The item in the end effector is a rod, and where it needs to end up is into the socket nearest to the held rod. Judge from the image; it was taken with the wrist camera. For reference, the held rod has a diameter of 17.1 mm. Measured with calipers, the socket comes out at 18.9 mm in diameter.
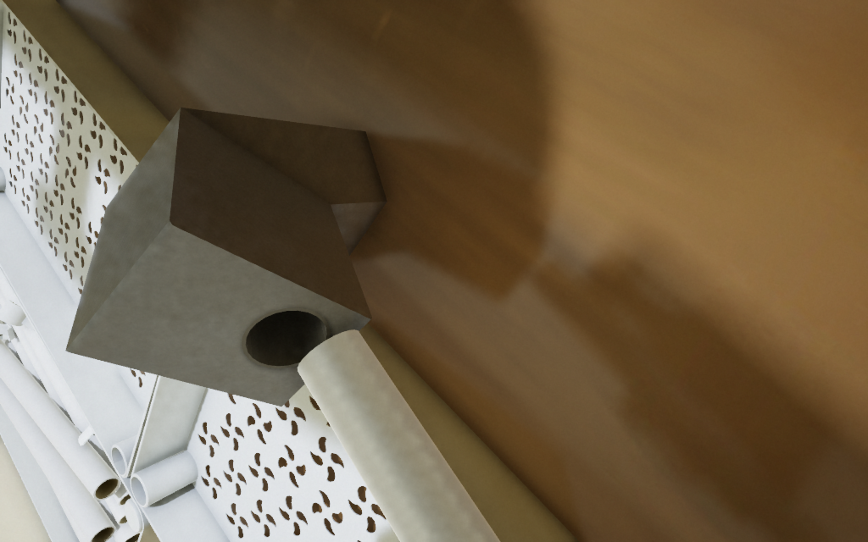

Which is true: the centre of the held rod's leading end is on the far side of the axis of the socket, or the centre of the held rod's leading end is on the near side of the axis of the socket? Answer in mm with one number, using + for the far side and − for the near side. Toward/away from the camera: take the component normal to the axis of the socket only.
2.6

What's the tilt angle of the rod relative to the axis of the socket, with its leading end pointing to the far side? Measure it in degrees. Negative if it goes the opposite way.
-21.1

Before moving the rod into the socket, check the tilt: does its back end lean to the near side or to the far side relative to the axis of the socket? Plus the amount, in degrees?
21.1° to the far side

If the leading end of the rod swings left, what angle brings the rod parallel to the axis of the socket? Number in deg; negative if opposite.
-17.6

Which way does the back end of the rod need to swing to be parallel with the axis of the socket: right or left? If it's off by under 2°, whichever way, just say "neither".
Left

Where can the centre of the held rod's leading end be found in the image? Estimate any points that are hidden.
[329, 351]

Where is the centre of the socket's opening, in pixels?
[287, 339]

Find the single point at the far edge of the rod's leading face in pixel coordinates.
[327, 364]

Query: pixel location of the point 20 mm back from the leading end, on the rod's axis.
[373, 420]

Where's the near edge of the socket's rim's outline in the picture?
[280, 311]

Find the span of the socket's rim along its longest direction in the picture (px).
82

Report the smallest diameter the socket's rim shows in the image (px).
54

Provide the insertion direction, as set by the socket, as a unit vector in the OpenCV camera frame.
[-0.35, -0.61, 0.71]

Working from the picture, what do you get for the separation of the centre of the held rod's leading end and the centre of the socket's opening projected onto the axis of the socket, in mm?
4.8

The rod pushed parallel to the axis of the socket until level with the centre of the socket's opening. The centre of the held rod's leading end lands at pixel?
[325, 337]
